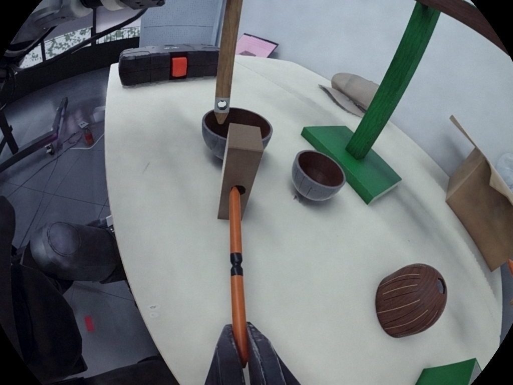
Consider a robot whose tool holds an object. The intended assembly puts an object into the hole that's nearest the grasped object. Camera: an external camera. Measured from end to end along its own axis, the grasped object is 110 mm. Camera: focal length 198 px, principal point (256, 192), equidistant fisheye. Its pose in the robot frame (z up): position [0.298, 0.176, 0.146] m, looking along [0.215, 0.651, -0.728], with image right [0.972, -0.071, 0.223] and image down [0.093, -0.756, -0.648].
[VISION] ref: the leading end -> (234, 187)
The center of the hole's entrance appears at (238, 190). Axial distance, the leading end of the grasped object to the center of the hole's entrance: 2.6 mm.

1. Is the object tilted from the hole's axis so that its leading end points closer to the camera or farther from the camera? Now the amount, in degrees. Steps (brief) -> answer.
If it were straight, the object would be seen about 48° from end-on
It's seen about 49° from end-on
Its tail end leans 49 - 48 = 1° farther from the camera, so its leading end points closer to the camera
=> 1° closer
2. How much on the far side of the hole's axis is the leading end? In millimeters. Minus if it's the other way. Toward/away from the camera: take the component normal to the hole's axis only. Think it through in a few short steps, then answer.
Leading end at (234, 187), hole at (238, 190)
Gap along the axis ≈ 2.6 mm
Pushed straight in, it lands at (234, 185)
Its miss has a component of 5.3 px closer to the camera
Scale that way ≈ 0.95 px/mm
Offset = 5.3 / 0.95 = 5.6 mm
=> -5.6
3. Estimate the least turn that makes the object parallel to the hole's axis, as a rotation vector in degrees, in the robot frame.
[-1, 0, -1]
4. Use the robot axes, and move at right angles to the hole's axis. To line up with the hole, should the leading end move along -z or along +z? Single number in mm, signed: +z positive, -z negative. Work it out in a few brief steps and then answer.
Move right ≈ 2.6 mm, along [0.99, 0.00, 0.15]
Move farther from the camera ≈ 5.6 mm, along [0.15, 0.00, -0.99]
z: 2.6 × 0.15 + 5.6 × -0.99 = -5.2 mm
=> -5.2
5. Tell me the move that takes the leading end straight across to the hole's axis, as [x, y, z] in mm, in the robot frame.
[3.4, 0.0, -5.2]
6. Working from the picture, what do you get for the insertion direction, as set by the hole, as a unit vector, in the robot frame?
[0.00, 1.00, 0.00]
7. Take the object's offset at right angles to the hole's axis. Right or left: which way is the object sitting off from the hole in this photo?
left
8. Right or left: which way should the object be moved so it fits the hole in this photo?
right
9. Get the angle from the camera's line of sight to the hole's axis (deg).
49
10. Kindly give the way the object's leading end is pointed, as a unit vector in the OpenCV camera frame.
[-0.08, -0.77, 0.63]
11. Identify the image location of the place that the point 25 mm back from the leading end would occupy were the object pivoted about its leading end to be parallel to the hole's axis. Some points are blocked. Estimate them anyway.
(234, 218)
